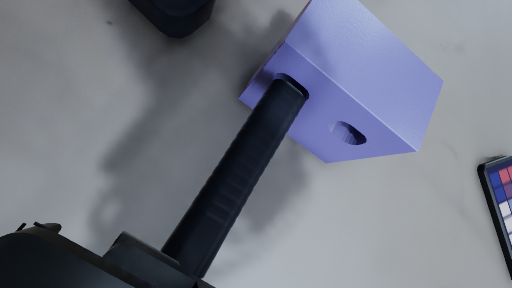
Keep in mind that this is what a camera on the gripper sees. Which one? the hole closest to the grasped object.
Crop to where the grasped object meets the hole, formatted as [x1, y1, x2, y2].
[170, 60, 360, 250]
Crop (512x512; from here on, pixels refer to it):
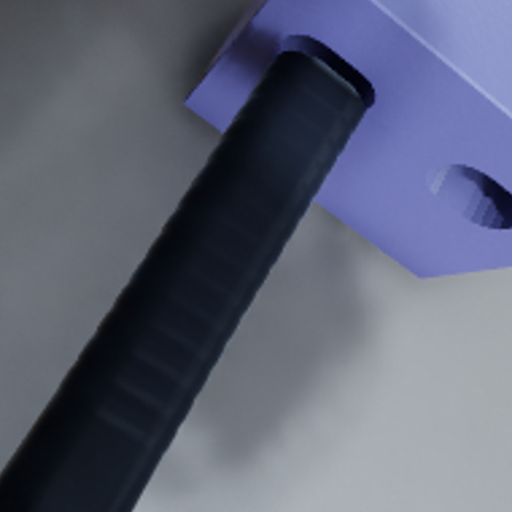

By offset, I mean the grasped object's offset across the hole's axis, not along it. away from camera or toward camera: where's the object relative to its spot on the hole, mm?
away from camera, 3.5 mm

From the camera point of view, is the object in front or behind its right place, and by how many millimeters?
Behind, 3.5 mm

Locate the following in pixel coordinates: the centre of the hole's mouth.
(322,77)

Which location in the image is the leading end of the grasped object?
(318,85)

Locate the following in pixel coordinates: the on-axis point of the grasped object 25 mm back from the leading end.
(275,155)

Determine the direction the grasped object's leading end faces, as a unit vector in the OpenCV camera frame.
[0.50, -0.80, 0.33]

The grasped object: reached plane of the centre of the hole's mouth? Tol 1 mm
yes

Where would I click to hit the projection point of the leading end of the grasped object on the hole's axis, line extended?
(321,78)

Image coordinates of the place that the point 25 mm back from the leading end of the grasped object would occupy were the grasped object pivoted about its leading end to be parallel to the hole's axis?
(275,156)

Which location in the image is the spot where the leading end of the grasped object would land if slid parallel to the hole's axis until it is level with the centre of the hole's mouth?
(319,83)

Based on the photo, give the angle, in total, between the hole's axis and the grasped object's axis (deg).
1 degree
